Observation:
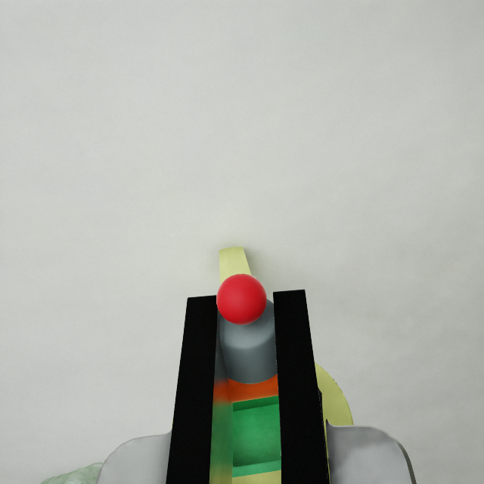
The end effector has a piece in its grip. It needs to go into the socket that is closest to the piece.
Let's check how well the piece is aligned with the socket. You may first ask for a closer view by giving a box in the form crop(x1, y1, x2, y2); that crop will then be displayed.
crop(120, 180, 400, 460)
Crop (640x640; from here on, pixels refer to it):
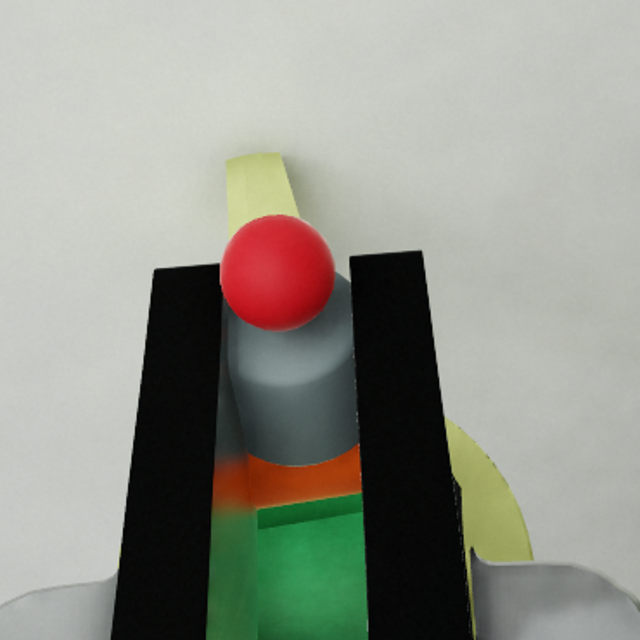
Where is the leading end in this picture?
(310, 437)
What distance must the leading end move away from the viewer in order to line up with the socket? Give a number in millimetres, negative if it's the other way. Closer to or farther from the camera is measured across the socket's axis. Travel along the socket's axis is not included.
-0.4
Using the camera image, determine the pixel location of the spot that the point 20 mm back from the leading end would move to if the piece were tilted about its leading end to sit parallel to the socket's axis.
(298, 314)
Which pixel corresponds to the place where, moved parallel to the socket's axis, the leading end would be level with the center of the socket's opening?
(321, 548)
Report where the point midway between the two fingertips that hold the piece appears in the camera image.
(300, 334)
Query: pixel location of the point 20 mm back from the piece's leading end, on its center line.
(286, 315)
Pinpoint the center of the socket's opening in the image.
(322, 551)
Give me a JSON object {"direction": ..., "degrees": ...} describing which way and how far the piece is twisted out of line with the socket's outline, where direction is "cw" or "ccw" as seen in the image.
{"direction": "cw", "degrees": 2}
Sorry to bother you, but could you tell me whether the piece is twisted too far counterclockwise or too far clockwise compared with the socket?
Clockwise
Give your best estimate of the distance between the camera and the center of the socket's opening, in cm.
12.5 cm
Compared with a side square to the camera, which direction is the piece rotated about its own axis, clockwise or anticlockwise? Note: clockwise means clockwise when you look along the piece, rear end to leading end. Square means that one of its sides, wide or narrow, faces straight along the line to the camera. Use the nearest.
clockwise
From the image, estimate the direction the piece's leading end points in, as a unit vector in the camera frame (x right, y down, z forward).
[0.13, 0.75, 0.65]
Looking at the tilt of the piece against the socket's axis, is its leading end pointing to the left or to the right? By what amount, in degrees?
3° right
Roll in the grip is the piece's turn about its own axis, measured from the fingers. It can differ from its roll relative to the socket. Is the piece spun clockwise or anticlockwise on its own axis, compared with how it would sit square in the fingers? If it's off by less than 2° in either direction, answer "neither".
anticlockwise
